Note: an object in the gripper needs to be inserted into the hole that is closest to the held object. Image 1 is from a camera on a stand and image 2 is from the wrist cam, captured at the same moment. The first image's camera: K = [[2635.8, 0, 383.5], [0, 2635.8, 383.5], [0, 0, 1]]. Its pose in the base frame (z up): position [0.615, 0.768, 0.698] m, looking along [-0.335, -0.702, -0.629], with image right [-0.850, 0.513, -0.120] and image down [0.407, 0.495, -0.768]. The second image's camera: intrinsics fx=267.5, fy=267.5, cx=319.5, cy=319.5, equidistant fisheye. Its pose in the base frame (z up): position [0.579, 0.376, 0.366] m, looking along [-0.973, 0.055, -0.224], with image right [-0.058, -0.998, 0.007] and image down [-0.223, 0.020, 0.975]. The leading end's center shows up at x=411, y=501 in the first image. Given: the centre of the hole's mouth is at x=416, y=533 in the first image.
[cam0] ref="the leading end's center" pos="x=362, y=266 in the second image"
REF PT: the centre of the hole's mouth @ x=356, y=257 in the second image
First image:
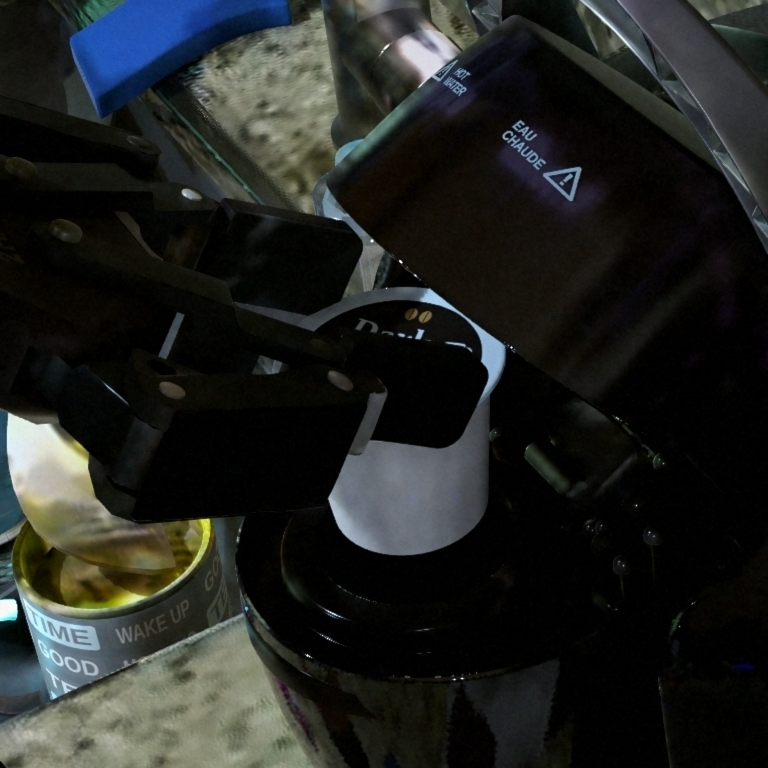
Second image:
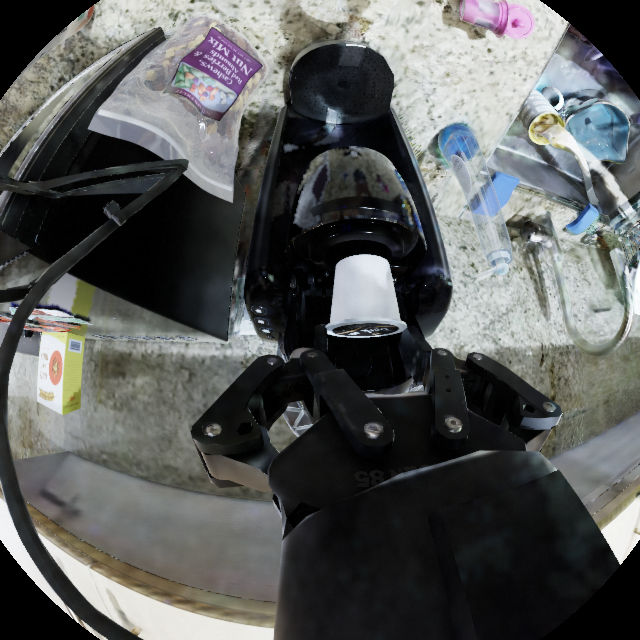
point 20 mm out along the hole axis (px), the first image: x=406, y=468
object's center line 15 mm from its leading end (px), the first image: x=403, y=453
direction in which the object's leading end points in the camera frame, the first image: [0.12, 0.76, 0.64]
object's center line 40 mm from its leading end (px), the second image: x=365, y=325
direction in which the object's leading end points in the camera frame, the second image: [0.00, -0.97, 0.23]
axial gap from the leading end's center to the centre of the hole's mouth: 7 mm
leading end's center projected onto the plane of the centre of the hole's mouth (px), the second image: x=361, y=258
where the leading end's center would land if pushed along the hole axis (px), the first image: x=414, y=522
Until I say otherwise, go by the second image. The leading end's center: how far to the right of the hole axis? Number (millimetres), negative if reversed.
3
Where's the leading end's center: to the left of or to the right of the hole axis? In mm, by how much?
right, 3 mm
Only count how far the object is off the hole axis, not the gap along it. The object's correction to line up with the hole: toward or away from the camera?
Toward
